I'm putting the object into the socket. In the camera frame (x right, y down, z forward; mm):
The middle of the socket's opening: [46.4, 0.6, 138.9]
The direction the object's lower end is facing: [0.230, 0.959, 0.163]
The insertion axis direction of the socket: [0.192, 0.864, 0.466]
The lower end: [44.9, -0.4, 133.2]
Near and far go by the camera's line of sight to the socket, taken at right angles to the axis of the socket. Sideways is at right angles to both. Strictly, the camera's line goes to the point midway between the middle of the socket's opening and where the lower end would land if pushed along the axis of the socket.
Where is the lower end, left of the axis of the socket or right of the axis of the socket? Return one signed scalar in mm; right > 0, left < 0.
0.5
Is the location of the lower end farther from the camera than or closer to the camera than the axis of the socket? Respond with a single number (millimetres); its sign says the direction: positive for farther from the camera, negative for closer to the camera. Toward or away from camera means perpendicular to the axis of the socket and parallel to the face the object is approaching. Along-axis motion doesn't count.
-4.6
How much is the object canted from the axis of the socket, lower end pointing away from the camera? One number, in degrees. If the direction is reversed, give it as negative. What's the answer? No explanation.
-17
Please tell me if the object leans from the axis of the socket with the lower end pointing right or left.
Right
